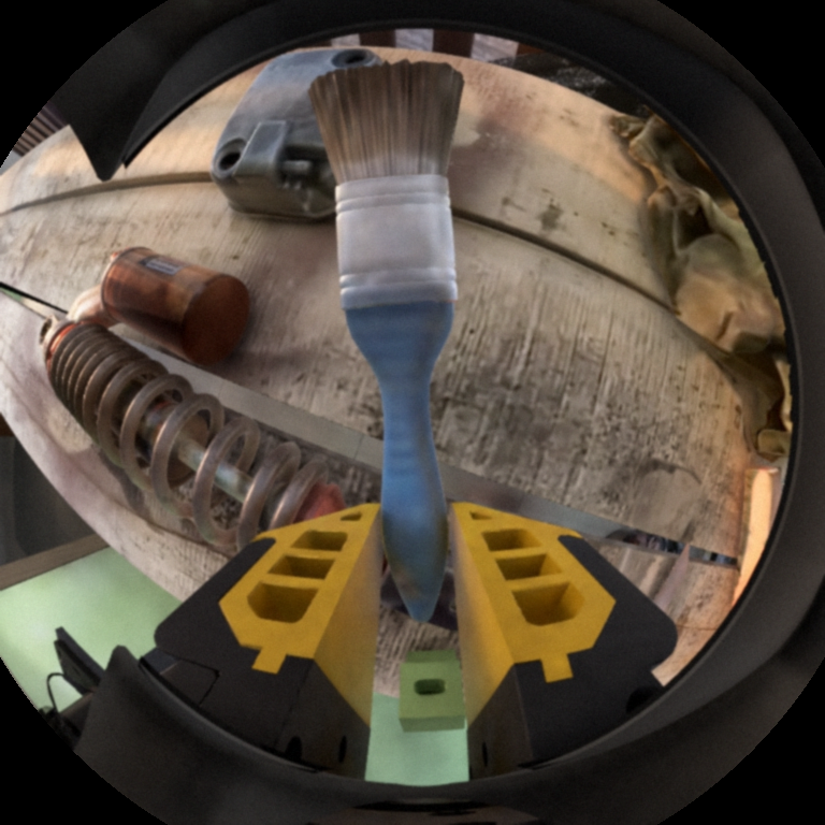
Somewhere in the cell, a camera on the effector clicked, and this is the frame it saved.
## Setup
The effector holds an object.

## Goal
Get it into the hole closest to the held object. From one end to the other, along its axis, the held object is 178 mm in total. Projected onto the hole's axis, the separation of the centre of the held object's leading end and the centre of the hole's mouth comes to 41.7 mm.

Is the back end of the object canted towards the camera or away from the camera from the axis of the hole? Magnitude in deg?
3° away

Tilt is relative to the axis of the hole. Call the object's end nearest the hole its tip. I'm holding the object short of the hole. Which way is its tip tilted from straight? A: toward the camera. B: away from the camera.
A

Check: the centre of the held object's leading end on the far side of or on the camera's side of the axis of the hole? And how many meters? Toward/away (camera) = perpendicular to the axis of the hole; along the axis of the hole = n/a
0.0080 m to the far side

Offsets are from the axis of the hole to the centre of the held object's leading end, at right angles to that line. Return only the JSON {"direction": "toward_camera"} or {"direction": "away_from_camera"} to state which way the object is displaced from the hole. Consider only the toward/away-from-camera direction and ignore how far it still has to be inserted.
{"direction": "away_from_camera"}

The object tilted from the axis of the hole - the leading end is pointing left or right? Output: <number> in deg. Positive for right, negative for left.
-1
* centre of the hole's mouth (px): [430, 686]
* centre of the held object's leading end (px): [422, 620]
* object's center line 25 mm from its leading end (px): [418, 570]
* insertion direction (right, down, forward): [0.08, 0.95, 0.29]
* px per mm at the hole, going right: 2.4
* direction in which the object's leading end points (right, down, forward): [0.06, 0.97, 0.24]
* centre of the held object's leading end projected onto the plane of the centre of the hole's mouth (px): [427, 672]
